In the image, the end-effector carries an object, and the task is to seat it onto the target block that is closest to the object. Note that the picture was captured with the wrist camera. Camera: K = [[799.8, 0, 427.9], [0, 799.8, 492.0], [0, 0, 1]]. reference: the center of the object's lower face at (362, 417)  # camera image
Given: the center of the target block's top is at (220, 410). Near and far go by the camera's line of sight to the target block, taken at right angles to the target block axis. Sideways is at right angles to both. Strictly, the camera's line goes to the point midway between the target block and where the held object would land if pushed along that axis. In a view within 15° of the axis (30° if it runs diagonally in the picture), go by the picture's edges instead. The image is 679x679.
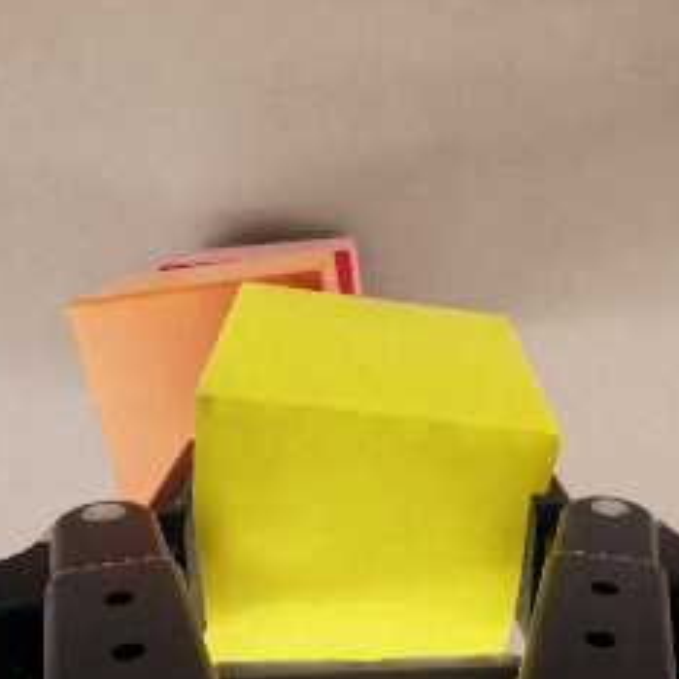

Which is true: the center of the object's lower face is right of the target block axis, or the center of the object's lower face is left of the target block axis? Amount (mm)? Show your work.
Leading end at (362, 417), target block at (220, 410)
Gap along the axis ≈ 6.2 mm
Pushed straight on, it lands at (362, 409)
Its miss has a component of 134.3 px right
Scale that way ≈ 5.02 px/mm
Offset = 134.3 / 5.02 = 26.8 mm
Answer: 26.8 mm right
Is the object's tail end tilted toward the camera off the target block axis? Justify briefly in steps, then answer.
If it were straight, the object would be seen about 16° from end-on
It's seen about 26° from end-on
Its tail end leans 26 - 16 = 10° away from the camera, so its leading end points toward the camera
Answer: no
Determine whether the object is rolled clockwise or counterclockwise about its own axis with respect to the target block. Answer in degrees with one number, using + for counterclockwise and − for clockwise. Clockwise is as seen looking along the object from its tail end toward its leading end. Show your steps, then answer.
Across its leading end, its midline runs from (236, 404) to (482, 431)
Matched to the target block, that would run from (239, 434) to (484, 401)
So it's rolled about 15° clockwise
Answer: -15
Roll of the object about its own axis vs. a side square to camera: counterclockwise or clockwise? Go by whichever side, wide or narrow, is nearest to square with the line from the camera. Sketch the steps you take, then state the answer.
Across its leading end, its midline runs from (236, 404) to (482, 431)
Square to the camera, that would run from (237, 418) to (484, 417)
So it's rolled about 7° clockwise
Answer: clockwise
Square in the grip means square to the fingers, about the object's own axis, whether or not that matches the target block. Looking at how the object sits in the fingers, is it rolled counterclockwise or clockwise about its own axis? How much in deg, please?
7° clockwise
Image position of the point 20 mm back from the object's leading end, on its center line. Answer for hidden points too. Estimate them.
(362, 467)
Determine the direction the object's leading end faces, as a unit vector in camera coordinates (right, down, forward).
[-0.07, -0.52, 0.85]
